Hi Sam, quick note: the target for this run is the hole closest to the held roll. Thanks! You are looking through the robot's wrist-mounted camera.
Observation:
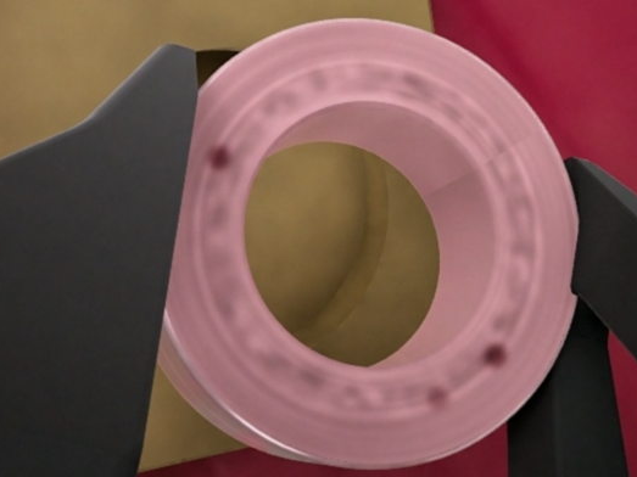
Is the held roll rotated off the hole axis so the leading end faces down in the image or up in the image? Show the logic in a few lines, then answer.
Leading end at x=328, y=255
10 mm back along its center line: x=355, y=242
If it were straight, that would be at x=357, y=268
The difference has a component of 25.7 px up in the image
At about 10.4 px/mm, that's 25.7 / 10.4 = 2.5 mm
Its rear end leans asin(2.5 / 10) = 14° that way, so its leading end points down in the image
Answer: down

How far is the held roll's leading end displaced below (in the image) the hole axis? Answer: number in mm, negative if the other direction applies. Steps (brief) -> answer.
Leading end at x=328, y=255, hole at x=233, y=210
Gap along the axis ≈ 33.5 mm
Pushed straight in, it lands at x=258, y=222
Its miss has a component of 13.2 px down in the image
Scale that way ≈ 7.68 px/mm
Offset = 13.2 / 7.68 = 1.7 mm
Answer: 1.7
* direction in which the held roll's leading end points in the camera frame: [-0.24, 0.25, 0.94]
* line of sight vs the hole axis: 13°
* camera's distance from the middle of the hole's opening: 15.9 cm
